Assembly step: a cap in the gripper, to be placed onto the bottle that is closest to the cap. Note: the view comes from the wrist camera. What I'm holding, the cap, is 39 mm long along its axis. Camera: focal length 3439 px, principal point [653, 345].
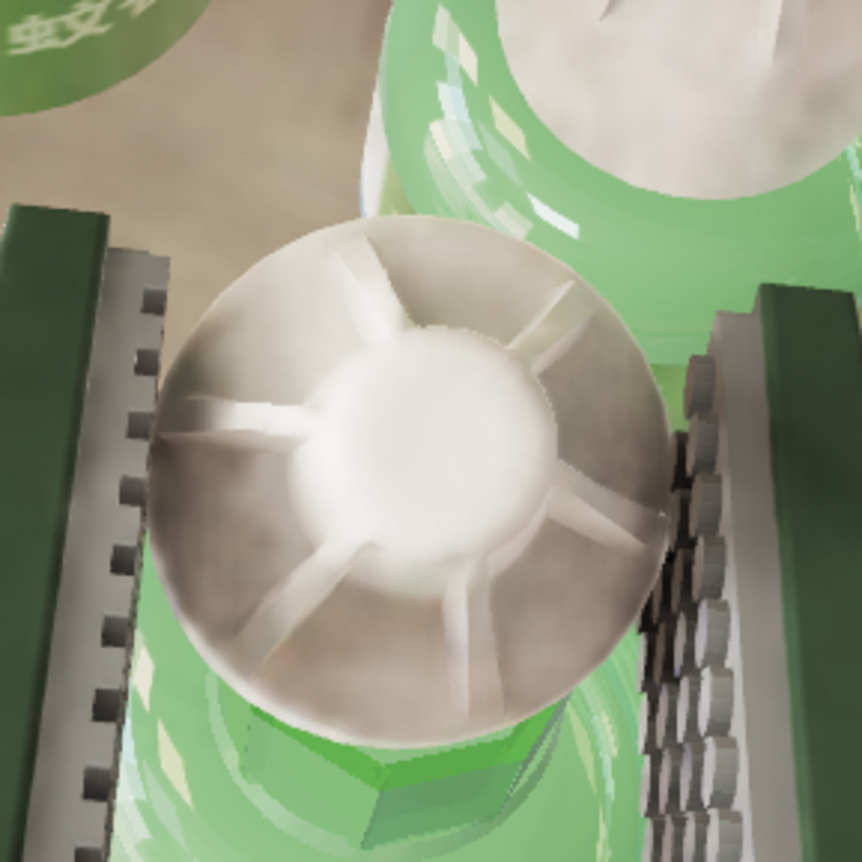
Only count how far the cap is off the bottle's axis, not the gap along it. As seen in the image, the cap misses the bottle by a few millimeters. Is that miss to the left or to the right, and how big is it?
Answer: To the left, 2.2 mm

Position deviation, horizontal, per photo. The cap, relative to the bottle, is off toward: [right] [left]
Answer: Left

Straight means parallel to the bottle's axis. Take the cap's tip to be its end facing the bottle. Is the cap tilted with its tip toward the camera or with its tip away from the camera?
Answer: It's tilted 14° with its tip away from the camera.

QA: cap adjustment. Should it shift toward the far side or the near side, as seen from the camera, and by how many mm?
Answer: Near side, 2.7 mm

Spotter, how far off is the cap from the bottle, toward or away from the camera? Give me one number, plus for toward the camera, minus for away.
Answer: -2.7 mm

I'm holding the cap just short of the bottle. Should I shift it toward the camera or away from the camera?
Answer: I should shift it toward the camera.
